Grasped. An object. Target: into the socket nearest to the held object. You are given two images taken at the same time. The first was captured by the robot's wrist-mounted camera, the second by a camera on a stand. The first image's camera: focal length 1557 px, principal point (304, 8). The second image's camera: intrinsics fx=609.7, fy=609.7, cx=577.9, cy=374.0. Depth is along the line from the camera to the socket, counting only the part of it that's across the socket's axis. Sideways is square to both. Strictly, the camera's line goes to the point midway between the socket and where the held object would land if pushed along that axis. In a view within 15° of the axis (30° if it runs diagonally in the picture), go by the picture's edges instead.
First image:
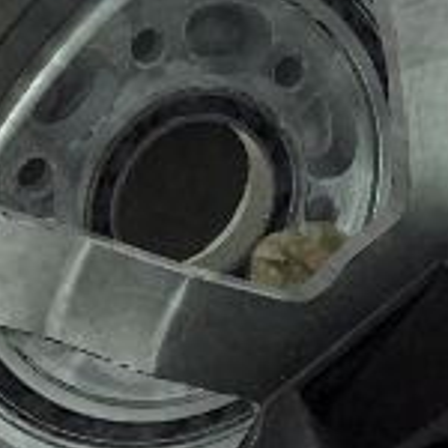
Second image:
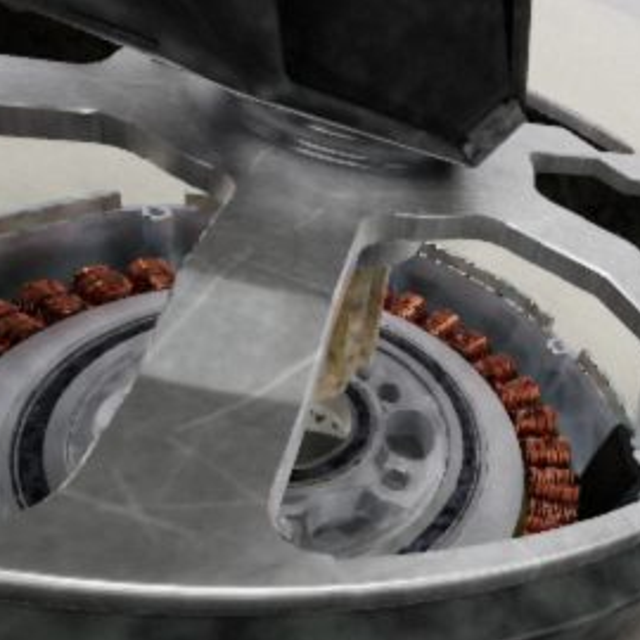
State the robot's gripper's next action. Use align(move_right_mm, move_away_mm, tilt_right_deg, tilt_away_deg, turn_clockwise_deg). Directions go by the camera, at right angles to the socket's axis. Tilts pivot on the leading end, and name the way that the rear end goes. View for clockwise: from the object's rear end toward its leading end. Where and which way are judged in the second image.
align(-2.8, 3.7, 1, -1, 0)
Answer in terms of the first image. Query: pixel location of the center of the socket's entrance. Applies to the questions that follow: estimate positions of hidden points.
(196, 202)
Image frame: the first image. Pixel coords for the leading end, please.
(280, 263)
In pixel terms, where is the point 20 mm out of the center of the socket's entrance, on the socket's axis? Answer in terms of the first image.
(304, 281)
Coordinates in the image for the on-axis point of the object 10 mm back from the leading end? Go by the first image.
(337, 305)
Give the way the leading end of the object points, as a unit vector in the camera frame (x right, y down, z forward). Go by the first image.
[-0.47, -0.20, 0.86]
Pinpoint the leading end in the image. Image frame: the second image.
(316, 381)
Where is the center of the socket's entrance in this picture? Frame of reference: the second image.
(284, 415)
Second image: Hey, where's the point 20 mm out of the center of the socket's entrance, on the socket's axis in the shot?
(299, 275)
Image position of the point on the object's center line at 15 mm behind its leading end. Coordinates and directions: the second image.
(330, 261)
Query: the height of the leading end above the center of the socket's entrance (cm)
0.95
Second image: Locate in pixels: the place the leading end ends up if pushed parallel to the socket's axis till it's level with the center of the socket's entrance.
(307, 440)
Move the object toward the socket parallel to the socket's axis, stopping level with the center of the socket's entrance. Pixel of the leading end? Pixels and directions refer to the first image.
(231, 227)
